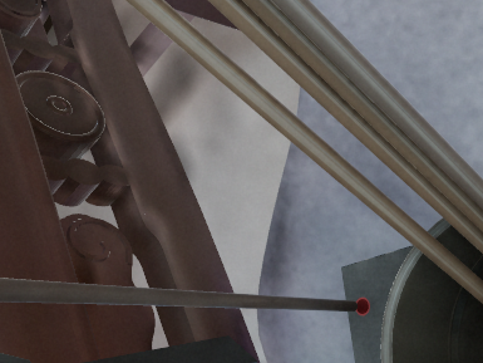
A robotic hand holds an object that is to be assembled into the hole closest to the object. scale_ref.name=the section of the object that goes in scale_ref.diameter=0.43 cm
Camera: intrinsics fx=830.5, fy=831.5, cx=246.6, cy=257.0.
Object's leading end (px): (354, 306)
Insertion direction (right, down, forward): [0.72, 0.08, 0.69]
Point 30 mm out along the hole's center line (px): (307, 303)
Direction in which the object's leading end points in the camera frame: [0.72, 0.07, 0.70]
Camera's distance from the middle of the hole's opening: 30.5 cm
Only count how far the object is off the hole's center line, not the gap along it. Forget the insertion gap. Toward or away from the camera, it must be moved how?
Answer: Away from the camera
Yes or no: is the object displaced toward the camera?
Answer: Yes
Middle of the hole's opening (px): (362, 306)
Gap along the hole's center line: 8 mm
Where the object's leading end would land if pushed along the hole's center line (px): (368, 307)
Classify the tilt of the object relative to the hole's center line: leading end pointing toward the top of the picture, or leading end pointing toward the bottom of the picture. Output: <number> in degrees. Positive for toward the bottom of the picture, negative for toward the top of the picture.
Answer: 0
